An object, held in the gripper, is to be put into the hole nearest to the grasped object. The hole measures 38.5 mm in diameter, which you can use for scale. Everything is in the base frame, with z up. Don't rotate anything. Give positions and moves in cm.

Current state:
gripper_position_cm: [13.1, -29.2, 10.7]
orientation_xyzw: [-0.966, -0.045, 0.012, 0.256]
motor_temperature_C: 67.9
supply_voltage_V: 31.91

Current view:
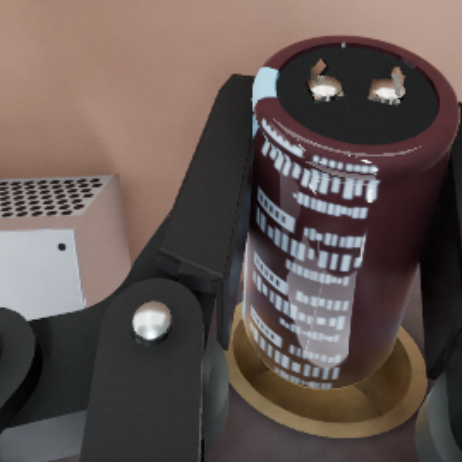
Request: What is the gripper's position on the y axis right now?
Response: -29.2
